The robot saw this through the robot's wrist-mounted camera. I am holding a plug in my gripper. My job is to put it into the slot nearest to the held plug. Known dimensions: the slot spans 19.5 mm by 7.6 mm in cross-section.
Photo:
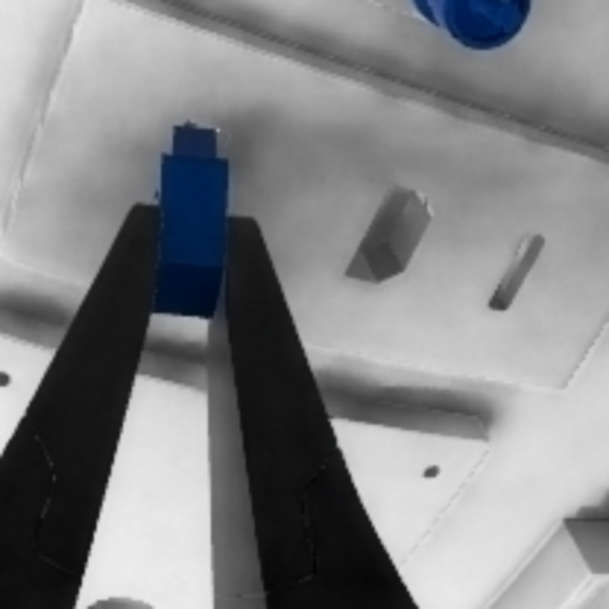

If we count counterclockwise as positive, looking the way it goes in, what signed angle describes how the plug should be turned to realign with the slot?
-15°
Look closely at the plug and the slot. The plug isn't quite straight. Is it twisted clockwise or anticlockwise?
anticlockwise
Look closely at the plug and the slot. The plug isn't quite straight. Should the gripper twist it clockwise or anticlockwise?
clockwise
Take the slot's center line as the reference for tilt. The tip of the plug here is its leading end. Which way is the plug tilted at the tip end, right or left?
Right
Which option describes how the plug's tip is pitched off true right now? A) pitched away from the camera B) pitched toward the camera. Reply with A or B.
B
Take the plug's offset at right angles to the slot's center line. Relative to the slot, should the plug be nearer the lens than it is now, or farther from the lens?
Farther
